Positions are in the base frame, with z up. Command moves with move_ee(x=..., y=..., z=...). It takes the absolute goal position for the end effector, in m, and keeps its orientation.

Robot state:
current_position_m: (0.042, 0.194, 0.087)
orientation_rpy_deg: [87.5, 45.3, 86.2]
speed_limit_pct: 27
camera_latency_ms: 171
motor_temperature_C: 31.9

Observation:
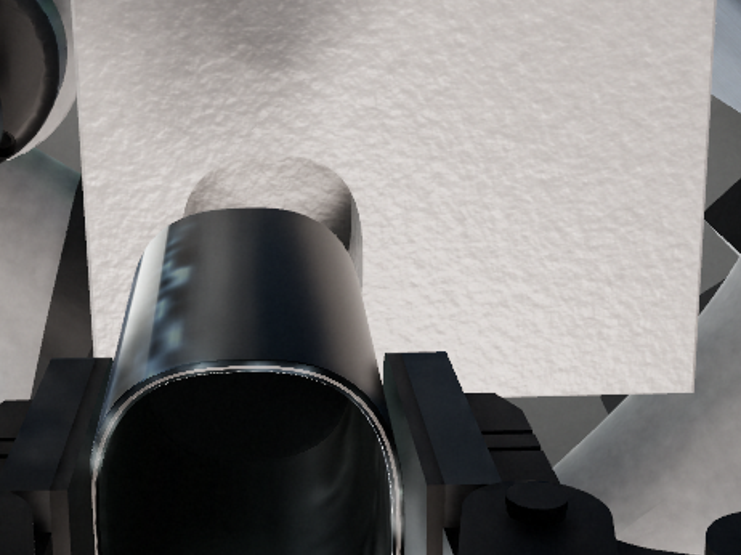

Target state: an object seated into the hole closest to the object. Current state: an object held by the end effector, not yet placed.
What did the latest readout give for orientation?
[87.5, 45.3, 86.2]
